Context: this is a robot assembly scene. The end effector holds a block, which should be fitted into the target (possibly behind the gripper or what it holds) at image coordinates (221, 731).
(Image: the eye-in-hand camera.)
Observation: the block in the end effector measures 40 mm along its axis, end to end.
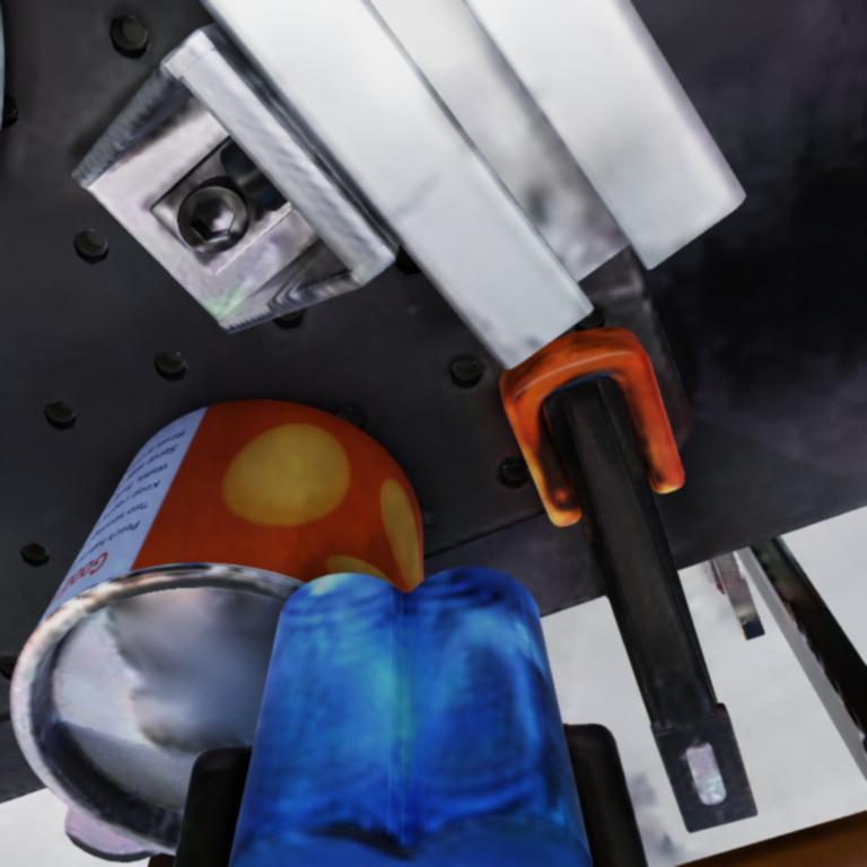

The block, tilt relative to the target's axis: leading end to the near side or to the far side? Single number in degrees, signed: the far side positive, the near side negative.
1.4

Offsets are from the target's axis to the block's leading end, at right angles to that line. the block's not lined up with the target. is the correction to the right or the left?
to the left

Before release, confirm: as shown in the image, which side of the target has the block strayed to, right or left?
Right

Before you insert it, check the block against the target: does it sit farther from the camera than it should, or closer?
Closer

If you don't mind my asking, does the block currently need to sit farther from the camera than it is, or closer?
farther
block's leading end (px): (412, 669)
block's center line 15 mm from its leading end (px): (413, 751)
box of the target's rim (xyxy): [31, 588, 403, 847]
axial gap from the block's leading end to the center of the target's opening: 3 mm
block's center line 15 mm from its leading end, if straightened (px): (413, 753)
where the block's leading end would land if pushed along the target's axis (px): (412, 655)
